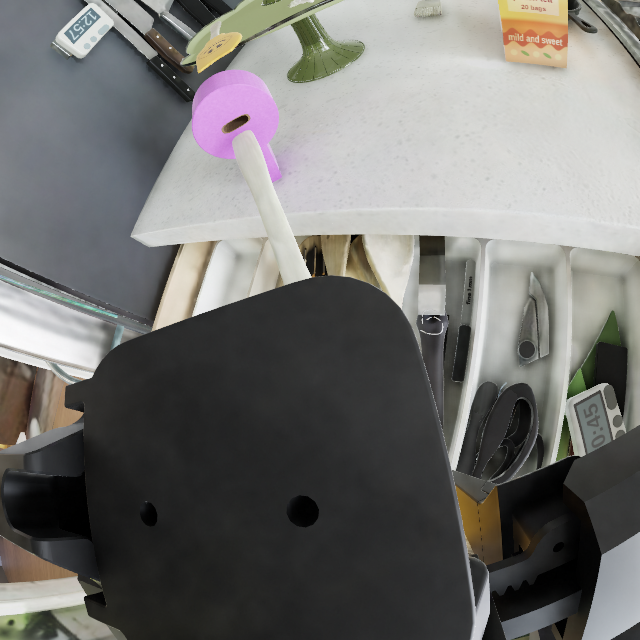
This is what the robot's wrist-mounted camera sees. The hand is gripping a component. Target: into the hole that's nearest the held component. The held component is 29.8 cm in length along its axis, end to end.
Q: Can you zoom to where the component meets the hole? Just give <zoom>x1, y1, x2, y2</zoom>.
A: <zoom>180, 110, 280, 210</zoom>
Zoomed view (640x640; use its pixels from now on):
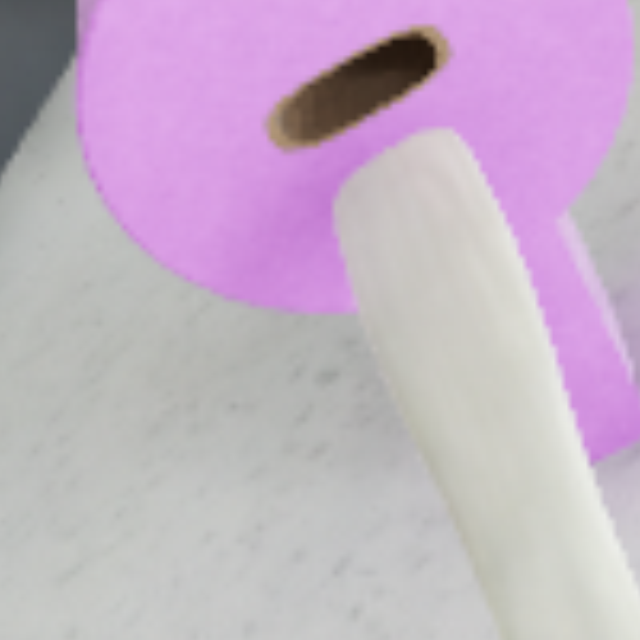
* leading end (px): (392,159)
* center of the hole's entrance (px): (357,88)
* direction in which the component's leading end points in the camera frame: [-0.34, -0.87, 0.35]
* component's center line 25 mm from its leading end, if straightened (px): (415,256)
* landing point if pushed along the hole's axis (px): (380,107)

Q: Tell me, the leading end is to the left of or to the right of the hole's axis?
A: right

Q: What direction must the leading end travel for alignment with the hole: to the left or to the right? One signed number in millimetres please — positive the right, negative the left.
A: -2

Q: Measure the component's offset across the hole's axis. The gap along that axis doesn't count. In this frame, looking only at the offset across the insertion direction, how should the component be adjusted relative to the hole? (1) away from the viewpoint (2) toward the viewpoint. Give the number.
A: 2

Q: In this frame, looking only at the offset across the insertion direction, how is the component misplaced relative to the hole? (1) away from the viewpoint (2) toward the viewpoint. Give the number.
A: 1

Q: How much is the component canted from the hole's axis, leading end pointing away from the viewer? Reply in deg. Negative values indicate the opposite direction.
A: -5

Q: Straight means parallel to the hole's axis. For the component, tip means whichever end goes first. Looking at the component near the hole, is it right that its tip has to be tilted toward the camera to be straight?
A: No
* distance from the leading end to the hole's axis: 4 mm
